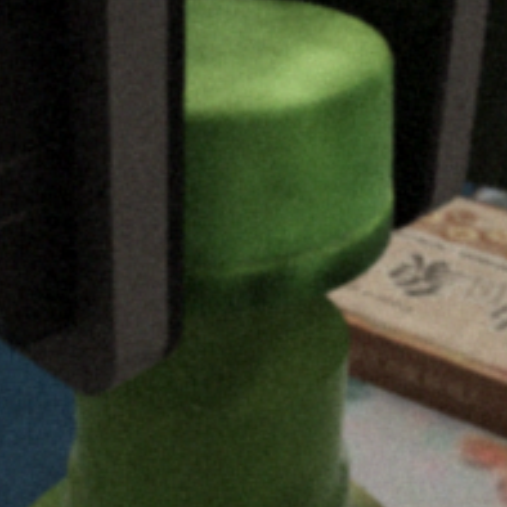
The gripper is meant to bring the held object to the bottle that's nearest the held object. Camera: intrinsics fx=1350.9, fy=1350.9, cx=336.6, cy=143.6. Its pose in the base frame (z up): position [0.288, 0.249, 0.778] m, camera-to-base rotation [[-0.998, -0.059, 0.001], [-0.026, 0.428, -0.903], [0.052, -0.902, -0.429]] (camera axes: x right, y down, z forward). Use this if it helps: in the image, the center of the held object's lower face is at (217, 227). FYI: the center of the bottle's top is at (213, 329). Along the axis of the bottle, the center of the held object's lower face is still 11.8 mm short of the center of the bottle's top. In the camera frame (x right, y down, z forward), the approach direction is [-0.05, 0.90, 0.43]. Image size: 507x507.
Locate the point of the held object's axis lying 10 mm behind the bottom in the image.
(213, 121)
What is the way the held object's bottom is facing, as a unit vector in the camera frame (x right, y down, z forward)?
[-0.01, 0.92, 0.39]
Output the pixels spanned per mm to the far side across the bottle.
6.1
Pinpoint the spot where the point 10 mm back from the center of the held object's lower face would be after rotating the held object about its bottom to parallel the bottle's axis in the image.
(218, 123)
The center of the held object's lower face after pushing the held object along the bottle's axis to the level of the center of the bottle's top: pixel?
(215, 342)
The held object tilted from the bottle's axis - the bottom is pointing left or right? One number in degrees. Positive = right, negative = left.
2
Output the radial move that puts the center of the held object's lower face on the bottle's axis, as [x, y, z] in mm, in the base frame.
[0.4, -2.0, 0.0]
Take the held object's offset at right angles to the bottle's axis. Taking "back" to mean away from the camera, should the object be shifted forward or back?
back
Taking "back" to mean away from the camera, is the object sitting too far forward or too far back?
too far forward
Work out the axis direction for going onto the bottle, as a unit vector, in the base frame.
[0.00, 0.00, -1.00]
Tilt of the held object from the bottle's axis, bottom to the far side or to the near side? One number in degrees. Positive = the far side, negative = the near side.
-3
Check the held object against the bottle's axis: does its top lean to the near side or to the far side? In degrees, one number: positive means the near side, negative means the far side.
-3
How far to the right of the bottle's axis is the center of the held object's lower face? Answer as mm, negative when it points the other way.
0.2
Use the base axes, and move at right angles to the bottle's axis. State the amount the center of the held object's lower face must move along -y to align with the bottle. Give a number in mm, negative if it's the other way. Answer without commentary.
2.0
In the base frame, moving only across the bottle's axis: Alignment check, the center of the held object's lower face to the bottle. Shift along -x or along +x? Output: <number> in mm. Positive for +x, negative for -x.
0.4
